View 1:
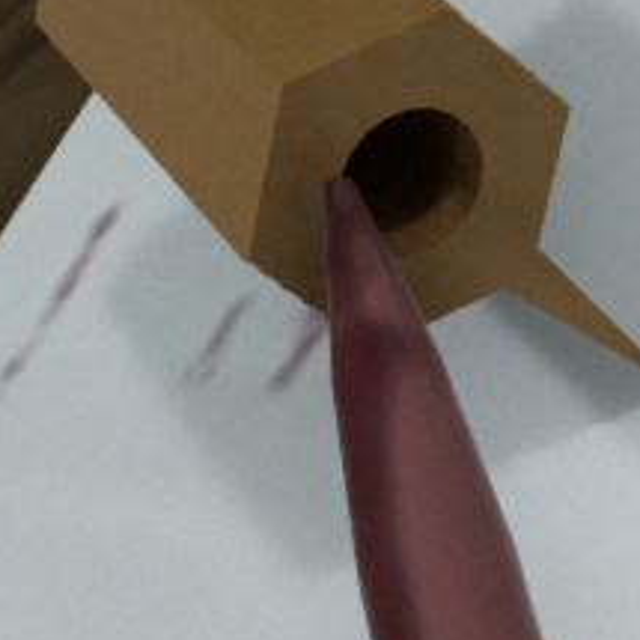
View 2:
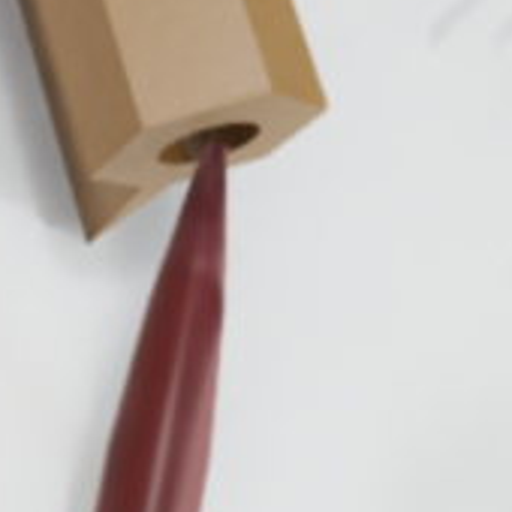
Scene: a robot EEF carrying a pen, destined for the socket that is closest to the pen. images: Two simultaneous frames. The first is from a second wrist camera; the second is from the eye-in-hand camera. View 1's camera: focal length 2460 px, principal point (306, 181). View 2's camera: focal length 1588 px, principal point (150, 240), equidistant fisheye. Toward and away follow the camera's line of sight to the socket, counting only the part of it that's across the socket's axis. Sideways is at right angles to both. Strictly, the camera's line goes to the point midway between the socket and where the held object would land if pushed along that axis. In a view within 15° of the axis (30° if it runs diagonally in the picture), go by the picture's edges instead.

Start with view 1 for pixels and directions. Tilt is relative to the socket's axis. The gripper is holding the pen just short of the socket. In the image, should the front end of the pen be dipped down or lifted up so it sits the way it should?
down
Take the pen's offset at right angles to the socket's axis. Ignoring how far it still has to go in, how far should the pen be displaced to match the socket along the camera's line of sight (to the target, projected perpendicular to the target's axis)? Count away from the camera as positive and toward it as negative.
+5.2 mm
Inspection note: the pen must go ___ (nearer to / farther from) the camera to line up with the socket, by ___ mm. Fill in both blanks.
Farther from, 5.2 mm
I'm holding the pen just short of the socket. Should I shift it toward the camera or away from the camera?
I should shift it away from the camera.
